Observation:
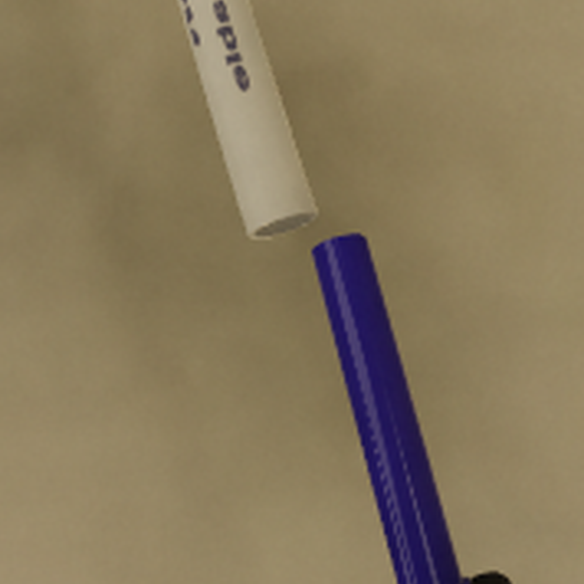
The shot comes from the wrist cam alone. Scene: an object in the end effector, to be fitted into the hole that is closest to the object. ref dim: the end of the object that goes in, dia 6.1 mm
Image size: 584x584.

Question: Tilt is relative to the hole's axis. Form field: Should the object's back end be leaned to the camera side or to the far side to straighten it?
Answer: The back end should be leaned 8° to the far side.
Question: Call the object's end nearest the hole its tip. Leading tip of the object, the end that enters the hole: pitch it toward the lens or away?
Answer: Toward the lens
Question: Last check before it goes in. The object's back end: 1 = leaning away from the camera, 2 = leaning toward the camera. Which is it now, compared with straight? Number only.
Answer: 2
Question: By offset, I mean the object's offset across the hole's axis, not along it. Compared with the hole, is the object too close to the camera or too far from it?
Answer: Too close
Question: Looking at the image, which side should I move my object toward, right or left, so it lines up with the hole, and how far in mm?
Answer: Left, 5 mm
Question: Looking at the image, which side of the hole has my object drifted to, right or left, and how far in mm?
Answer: Right, 5 mm
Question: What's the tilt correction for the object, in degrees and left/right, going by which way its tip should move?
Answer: 3° left
